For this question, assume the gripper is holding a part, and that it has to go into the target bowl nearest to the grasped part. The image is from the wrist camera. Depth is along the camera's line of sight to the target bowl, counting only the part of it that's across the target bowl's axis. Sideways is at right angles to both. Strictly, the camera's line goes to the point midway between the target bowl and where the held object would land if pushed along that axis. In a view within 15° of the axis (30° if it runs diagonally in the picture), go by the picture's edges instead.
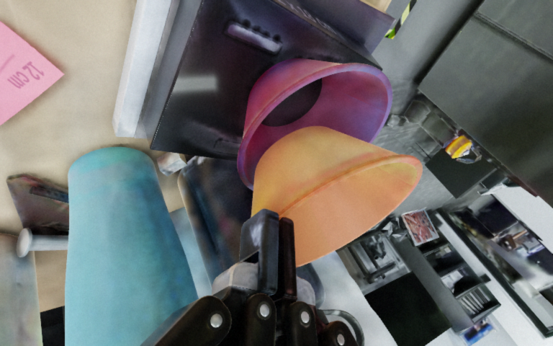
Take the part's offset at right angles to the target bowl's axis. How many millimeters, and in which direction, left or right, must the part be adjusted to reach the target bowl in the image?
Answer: 20 mm, right
